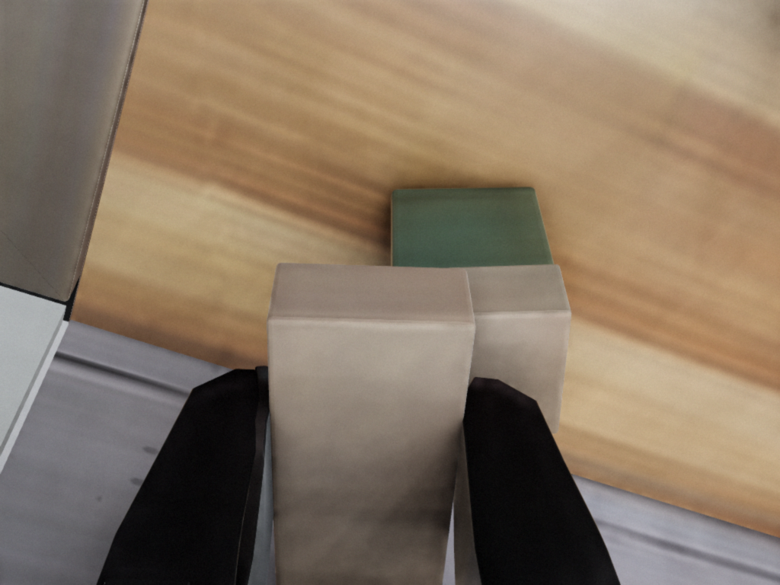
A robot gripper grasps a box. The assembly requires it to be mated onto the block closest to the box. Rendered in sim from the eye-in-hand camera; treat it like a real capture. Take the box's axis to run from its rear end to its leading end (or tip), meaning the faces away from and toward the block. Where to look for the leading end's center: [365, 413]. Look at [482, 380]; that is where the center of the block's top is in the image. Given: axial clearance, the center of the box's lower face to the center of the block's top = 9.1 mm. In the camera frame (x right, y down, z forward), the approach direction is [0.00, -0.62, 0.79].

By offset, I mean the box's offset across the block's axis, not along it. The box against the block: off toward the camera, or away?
toward the camera
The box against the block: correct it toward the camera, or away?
away
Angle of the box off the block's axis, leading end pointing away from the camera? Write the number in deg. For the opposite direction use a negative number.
+4
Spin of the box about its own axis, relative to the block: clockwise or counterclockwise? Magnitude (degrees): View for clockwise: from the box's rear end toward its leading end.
clockwise, 5°
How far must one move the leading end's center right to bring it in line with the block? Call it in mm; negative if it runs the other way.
+20.4
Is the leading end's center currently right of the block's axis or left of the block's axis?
left
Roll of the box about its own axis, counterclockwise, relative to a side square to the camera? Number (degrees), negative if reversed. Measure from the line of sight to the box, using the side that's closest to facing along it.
-1
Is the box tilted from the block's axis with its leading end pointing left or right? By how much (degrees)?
left, 1°
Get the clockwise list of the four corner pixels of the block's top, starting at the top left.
[395, 316], [575, 311], [559, 436], [401, 440]
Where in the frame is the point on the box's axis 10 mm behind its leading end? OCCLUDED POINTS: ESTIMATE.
[364, 456]
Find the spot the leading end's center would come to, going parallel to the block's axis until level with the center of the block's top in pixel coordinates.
[366, 376]
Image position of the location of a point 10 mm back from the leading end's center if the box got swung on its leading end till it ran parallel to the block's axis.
[363, 459]
